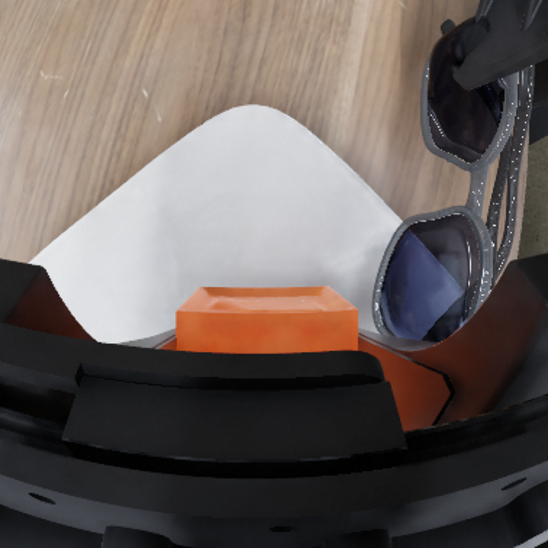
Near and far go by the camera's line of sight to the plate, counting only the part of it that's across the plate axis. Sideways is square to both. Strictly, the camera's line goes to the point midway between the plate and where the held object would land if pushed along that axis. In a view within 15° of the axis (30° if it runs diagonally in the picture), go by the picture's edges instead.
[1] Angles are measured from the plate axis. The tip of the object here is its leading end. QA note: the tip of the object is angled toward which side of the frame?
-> Left

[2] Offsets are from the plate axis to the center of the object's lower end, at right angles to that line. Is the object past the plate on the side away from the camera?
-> No

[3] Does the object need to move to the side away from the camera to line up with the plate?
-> Yes

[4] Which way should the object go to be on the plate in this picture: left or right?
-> left

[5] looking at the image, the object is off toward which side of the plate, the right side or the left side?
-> the right side
